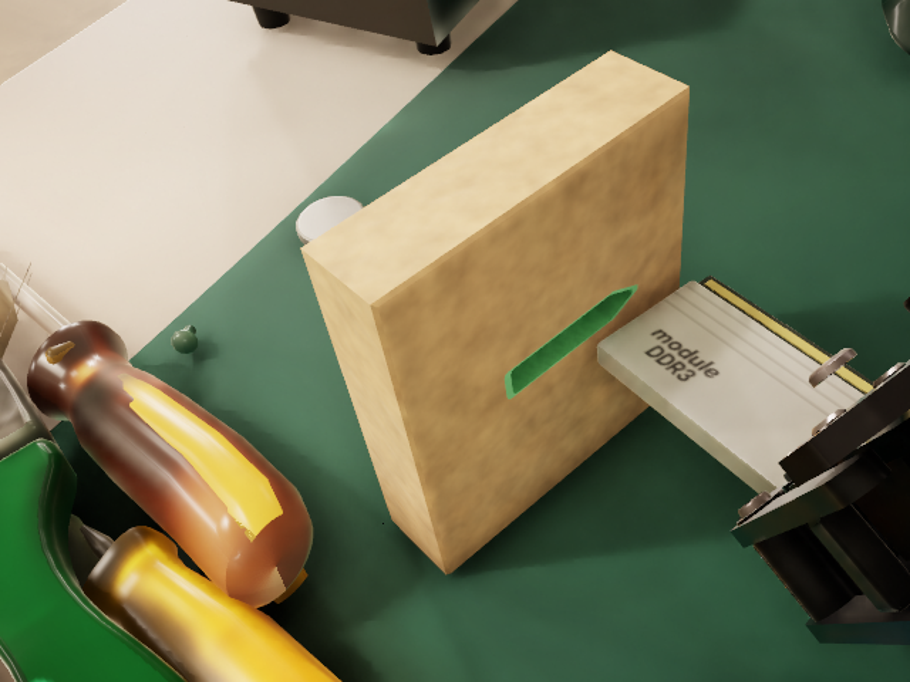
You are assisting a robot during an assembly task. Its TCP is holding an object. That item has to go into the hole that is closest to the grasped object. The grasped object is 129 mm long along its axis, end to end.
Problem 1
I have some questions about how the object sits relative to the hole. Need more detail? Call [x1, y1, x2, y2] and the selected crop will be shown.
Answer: [330, 90, 820, 580]
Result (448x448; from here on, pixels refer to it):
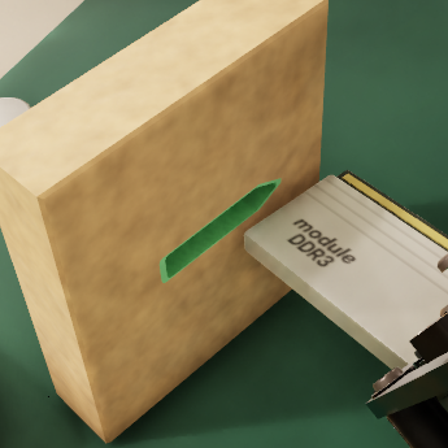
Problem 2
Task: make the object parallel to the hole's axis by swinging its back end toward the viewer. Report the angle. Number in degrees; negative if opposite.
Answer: -4.0
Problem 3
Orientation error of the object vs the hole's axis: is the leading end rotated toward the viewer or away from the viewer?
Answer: Away
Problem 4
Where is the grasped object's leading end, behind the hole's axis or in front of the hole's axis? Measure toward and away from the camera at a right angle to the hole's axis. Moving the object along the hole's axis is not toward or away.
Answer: Behind
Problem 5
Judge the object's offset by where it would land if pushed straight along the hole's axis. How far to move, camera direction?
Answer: 17 mm toward the camera.
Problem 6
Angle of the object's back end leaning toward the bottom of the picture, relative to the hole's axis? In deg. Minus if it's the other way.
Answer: 2.9
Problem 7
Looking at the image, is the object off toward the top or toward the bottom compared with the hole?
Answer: It's off toward the top of the image.
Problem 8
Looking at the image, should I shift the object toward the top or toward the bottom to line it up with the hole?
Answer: Shift it toward the bottom of the image.
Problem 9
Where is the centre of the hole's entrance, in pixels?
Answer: (222, 225)
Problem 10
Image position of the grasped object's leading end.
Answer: (296, 205)
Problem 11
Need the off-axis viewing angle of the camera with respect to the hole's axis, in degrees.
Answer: 60.5 deg
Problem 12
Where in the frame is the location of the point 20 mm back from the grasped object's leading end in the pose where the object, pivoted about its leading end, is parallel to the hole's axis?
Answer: (370, 253)
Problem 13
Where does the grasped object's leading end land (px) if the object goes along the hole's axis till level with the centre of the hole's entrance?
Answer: (287, 199)
